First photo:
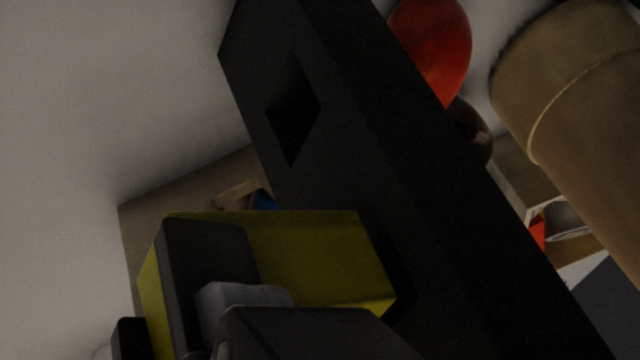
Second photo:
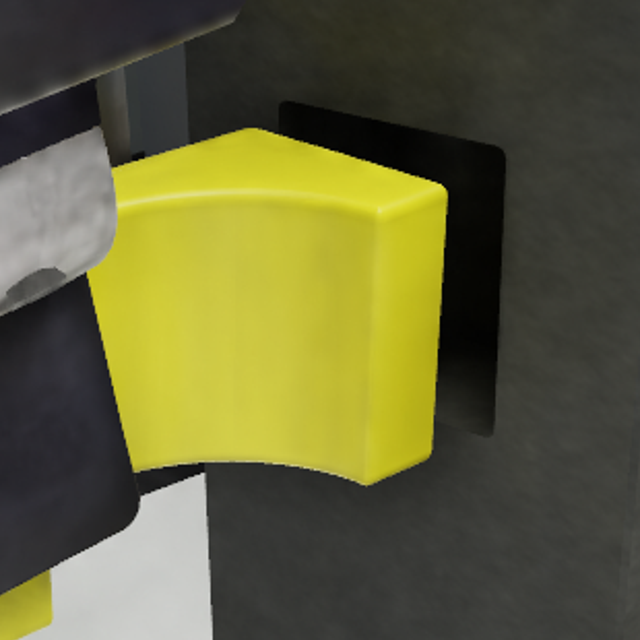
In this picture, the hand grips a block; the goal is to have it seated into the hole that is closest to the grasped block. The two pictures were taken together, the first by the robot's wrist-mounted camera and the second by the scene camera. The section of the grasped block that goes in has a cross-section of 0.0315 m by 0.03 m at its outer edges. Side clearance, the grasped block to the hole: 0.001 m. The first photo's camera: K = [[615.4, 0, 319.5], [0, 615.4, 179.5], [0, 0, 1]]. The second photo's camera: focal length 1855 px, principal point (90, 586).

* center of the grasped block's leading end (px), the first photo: (353, 279)
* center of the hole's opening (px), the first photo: (372, 278)
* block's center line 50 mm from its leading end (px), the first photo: (199, 295)
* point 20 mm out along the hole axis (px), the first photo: (316, 284)
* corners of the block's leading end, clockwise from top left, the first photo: (356, 208), (401, 298), (350, 349), (314, 263)
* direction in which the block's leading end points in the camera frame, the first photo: [0.82, 0.01, 0.57]
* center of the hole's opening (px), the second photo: (382, 269)
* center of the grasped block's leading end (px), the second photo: (342, 291)
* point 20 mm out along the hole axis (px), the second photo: (252, 326)
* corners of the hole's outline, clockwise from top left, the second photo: (274, 92), (506, 149), (493, 449), (280, 368)
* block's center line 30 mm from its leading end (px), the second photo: (124, 372)
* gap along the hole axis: 7 mm
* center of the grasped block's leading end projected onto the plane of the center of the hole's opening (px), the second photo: (383, 273)
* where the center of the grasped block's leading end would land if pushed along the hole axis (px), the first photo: (371, 277)
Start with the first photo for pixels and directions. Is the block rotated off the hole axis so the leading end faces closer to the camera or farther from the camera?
farther
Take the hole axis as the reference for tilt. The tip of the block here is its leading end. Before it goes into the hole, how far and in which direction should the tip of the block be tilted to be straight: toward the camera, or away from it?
3° toward the camera
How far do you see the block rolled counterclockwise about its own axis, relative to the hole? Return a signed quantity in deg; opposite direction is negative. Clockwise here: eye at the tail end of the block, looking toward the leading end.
-1
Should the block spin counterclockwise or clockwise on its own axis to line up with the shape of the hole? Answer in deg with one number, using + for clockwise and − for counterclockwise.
-1
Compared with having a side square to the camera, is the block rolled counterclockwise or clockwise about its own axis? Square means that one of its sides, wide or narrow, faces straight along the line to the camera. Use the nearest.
counterclockwise
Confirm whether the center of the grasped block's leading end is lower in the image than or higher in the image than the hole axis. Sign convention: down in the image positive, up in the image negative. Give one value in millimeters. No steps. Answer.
0
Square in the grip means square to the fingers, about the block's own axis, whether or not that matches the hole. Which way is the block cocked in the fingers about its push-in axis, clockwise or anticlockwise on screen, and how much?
clockwise, 8°
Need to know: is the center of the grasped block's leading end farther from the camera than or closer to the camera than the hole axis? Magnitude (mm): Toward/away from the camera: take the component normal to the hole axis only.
0 mm
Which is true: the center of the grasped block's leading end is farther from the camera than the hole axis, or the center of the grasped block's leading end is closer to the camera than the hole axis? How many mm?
0 mm
